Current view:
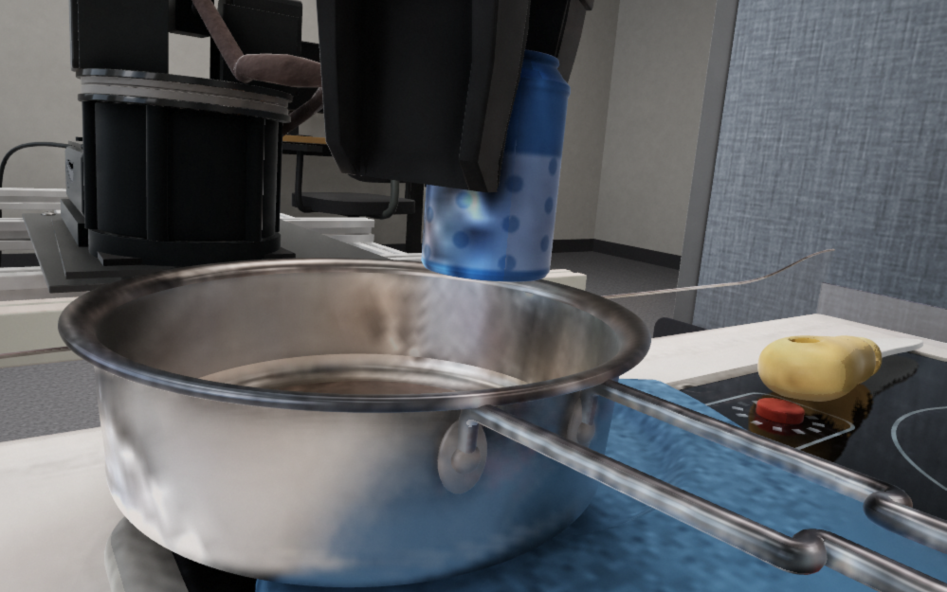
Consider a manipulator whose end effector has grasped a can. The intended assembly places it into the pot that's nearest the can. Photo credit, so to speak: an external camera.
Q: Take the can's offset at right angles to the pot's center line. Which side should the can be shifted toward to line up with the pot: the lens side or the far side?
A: the far side

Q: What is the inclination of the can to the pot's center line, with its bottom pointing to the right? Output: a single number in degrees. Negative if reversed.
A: -1
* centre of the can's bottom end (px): (484, 270)
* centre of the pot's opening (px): (370, 302)
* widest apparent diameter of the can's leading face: 128 px
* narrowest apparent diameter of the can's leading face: 20 px
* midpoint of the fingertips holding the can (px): (457, 198)
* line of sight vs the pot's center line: 77 degrees
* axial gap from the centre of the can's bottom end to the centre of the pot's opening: 8.7 mm
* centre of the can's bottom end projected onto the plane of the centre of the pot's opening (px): (481, 320)
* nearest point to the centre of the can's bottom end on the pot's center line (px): (371, 255)
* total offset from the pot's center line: 21.5 mm
